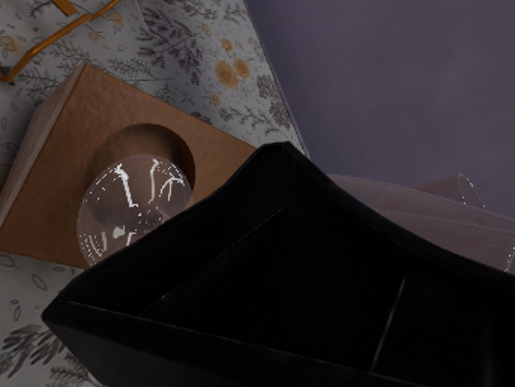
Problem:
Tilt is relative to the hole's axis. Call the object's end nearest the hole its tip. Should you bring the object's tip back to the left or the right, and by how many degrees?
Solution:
The right, 8°
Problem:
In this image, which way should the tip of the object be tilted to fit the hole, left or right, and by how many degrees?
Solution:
Right, 8 degrees
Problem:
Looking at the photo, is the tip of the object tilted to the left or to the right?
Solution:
To the left.
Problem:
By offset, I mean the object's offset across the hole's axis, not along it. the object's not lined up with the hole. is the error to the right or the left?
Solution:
to the left
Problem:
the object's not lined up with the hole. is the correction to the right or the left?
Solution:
to the right
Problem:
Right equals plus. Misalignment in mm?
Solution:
-10.8 mm
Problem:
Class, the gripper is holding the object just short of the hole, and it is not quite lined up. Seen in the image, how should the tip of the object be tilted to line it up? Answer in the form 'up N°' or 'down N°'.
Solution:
up 4°
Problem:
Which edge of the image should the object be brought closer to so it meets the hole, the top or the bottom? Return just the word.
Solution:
top
